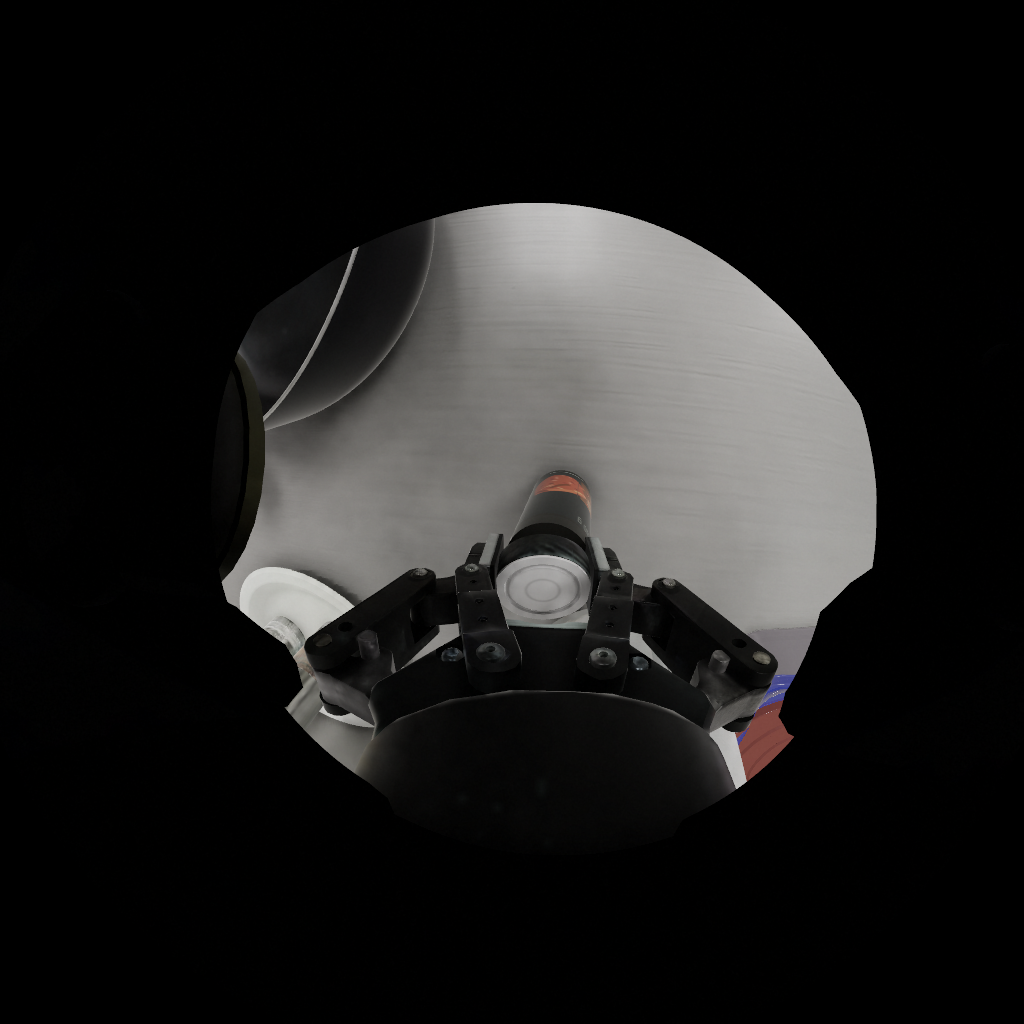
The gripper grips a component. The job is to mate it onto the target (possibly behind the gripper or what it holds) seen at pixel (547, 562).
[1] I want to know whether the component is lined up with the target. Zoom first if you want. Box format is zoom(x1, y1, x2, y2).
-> zoom(470, 460, 660, 650)
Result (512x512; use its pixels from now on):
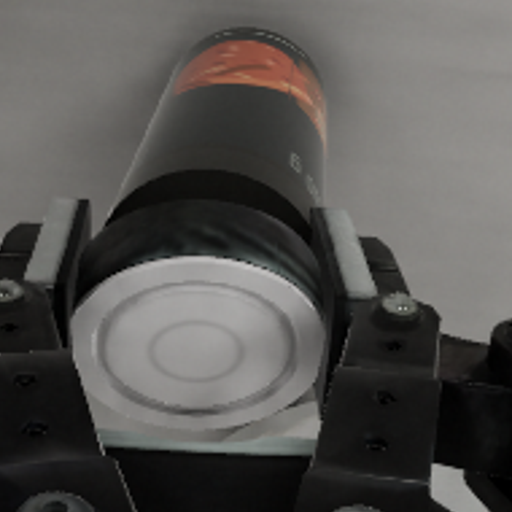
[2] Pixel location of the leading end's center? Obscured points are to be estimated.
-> [197, 292]
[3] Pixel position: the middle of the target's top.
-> [208, 274]
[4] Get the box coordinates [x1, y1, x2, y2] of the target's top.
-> [94, 168, 323, 370]
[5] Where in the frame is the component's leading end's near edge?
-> [224, 201]
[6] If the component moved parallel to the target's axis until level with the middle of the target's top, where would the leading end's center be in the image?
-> [205, 256]
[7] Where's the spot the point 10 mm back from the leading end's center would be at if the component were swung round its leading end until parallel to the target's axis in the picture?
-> [189, 325]
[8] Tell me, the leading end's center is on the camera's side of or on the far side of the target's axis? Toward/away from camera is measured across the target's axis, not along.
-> camera's side
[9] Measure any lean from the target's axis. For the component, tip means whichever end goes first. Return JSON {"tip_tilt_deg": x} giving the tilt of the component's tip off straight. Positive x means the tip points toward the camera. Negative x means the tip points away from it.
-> {"tip_tilt_deg": 15}
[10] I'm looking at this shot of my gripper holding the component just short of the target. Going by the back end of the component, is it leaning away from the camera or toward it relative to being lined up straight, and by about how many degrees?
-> Away from the camera, 15°
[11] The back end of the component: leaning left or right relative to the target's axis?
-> right
